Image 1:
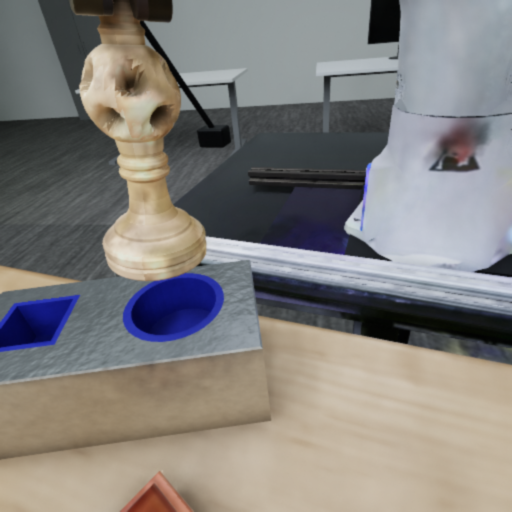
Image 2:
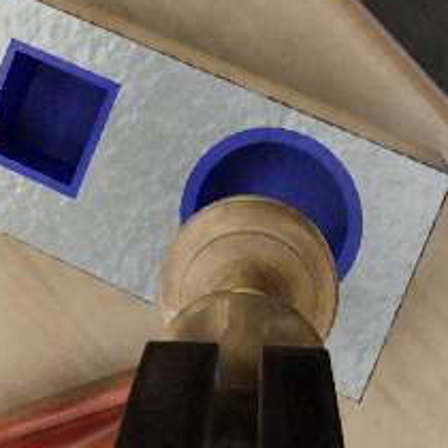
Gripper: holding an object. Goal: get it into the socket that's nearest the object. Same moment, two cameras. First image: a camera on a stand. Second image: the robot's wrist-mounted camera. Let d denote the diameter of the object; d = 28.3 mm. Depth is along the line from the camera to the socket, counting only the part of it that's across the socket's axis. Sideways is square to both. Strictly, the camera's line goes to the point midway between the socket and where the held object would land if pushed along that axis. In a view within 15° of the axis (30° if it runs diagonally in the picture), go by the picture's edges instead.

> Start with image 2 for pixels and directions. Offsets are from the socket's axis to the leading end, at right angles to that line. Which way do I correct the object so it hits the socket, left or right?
right
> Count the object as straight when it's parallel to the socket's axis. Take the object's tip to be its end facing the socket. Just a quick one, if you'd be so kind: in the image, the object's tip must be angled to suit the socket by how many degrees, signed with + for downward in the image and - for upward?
+1.9°
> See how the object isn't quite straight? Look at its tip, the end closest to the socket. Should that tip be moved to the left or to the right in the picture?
Right
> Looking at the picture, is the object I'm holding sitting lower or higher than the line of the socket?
lower
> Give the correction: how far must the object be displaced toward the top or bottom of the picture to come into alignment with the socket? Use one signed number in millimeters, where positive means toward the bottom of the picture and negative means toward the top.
-5.4 mm
